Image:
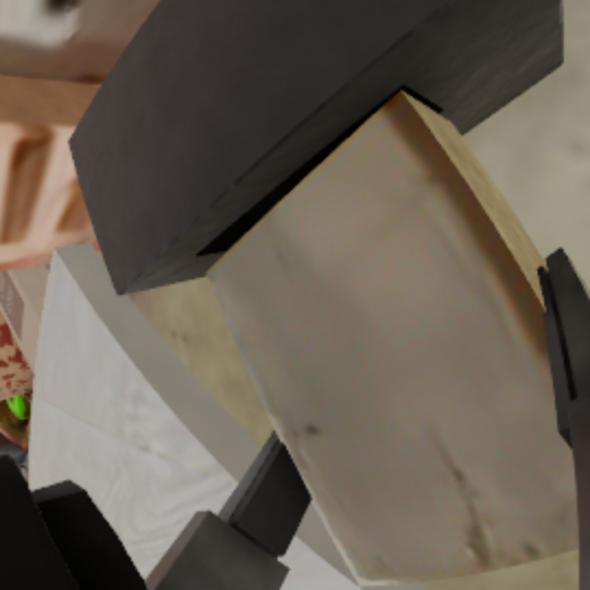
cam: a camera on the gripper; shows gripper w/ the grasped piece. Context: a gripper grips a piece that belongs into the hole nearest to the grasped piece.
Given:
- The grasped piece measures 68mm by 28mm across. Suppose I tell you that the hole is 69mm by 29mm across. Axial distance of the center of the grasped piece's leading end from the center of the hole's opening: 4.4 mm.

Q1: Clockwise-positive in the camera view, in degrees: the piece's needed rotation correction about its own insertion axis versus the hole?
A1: 2°

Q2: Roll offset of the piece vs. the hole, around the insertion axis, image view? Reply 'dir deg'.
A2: ccw 2

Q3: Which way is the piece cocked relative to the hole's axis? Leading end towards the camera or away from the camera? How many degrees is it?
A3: Away, 8°

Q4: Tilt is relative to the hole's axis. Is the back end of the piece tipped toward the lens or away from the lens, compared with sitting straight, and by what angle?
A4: Toward the lens, 8°

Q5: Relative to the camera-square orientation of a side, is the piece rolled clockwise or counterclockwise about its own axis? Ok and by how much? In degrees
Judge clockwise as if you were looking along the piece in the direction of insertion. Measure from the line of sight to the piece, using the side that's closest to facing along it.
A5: Counterclockwise, 30°

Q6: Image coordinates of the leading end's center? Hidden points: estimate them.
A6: (323, 199)

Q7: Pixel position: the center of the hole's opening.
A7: (314, 184)

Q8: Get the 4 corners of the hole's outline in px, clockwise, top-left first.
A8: (193, 257), (403, 84), (444, 109), (262, 244)

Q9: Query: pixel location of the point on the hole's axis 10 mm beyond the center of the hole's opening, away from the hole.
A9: (333, 219)

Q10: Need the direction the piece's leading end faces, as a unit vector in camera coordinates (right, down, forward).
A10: [-0.43, -0.83, 0.36]

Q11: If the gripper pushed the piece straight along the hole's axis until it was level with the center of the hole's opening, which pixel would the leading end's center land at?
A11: (315, 184)
